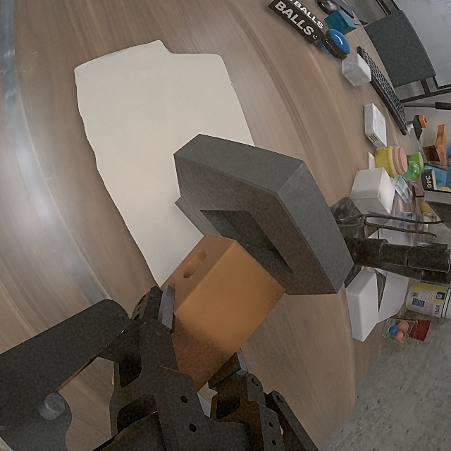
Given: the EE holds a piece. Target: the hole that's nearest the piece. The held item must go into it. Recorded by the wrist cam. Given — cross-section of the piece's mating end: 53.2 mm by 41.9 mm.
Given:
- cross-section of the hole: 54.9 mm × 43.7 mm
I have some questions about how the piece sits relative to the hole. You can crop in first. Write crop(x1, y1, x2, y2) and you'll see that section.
crop(150, 160, 370, 380)
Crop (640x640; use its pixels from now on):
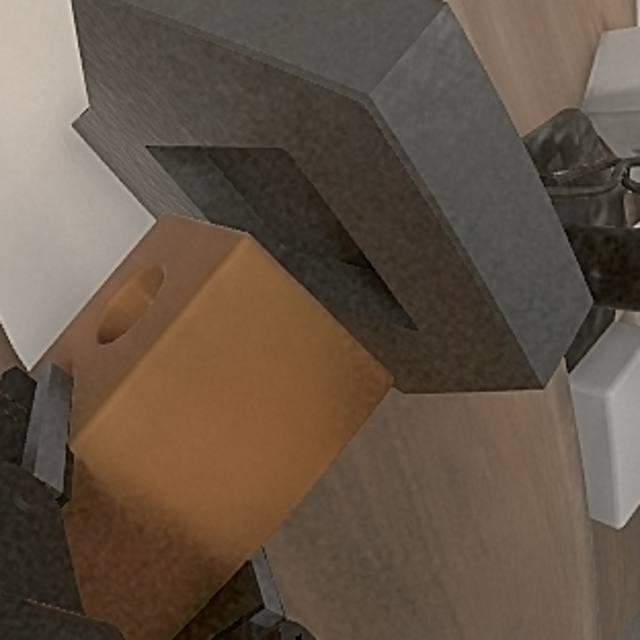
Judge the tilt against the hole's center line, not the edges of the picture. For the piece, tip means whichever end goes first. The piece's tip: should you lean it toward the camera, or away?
away
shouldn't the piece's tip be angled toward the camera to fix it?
no
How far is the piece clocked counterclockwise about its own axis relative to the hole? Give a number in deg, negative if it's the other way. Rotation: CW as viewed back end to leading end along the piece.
7
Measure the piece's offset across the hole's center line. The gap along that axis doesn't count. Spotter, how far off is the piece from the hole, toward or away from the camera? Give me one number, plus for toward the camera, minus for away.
-11 mm
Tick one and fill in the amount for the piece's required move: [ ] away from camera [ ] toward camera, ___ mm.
Toward camera, 11 mm
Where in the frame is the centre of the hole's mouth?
(268, 230)
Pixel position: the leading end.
(269, 286)
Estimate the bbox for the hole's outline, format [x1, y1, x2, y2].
[143, 145, 421, 332]
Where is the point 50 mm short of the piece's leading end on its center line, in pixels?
(108, 467)
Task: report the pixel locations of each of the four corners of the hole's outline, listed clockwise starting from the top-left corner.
(143, 145), (284, 147), (421, 332), (258, 278)
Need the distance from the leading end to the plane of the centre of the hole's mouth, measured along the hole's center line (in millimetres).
6 mm
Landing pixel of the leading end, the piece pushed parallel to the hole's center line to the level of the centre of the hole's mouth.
(286, 265)
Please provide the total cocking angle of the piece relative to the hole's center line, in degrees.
5°
